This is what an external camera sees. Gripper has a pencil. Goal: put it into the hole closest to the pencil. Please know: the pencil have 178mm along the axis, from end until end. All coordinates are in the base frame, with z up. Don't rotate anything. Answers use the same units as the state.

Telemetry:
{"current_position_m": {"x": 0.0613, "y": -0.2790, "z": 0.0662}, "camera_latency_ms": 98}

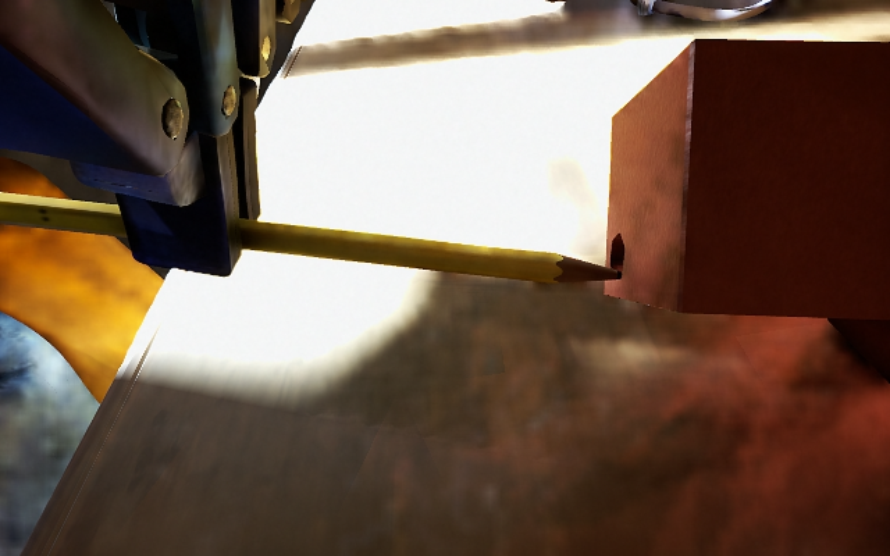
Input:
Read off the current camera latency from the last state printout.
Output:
98 ms
